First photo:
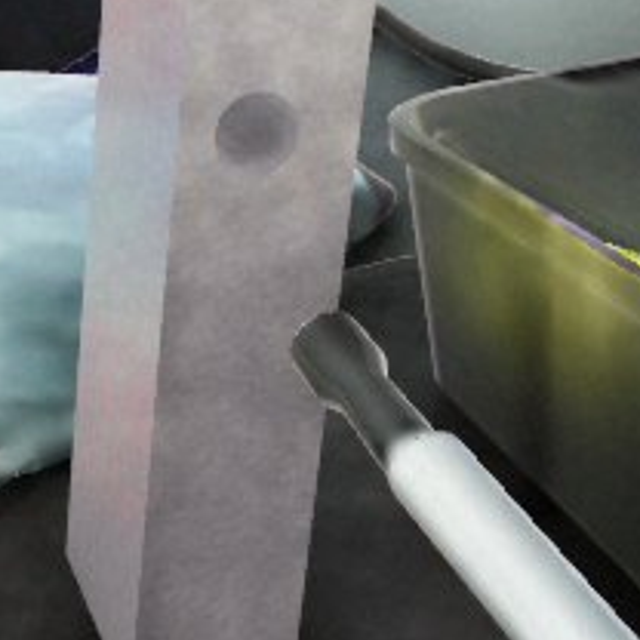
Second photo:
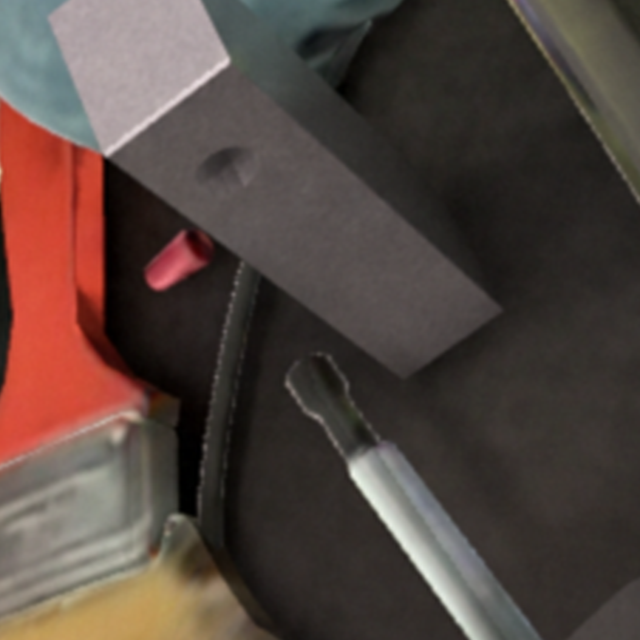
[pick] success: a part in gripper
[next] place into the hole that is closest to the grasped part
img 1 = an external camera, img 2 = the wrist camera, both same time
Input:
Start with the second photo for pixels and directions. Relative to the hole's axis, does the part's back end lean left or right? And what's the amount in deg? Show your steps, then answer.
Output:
Leading end at [304, 366]
30 mm back along its center line: [451, 564]
If it were straight, that would be at [401, 576]
The difference has a component of 51.0 px right
At about 9.08 px/mm, that's 51.0 / 9.08 = 5.6 mm
Its back end leans asin(5.6 / 30) = 11° that way, so its leading end points left
=> right, 11°
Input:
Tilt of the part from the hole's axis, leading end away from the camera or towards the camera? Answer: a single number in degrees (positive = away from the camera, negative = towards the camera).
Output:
-9
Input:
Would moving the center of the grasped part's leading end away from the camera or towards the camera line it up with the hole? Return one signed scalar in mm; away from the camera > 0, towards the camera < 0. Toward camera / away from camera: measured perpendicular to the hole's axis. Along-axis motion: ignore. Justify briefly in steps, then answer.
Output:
The second photo: leading end at [304, 366], hole at [226, 171]
The first photo: leading end at [320, 337], hole at [257, 134]
Let g be the gap along the axis, d the offset away from the second photo's camera, and s the offset to the right in the second photo
s ≈ -1.3 mm
In the second photo it looks 25.0 mm out along the axis: 0.76 g + 0.65 d = 25.0
In the first photo it looks 9.2 mm across the axis (down is positive): 0.94 d - 0.33 s = 9.2
Solving: g = 24.9 mm, d = 9.3 mm
=> -9.3
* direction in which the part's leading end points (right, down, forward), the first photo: [-0.42, -0.46, 0.78]
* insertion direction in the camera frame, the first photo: [-0.32, -0.28, 0.91]
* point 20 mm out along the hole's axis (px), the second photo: [281, 289]
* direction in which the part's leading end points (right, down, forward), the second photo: [-0.55, -0.69, 0.48]
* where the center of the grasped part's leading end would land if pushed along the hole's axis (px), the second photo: [237, 219]
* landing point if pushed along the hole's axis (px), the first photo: [209, 220]
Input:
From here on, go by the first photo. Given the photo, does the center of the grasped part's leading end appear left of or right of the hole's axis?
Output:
left
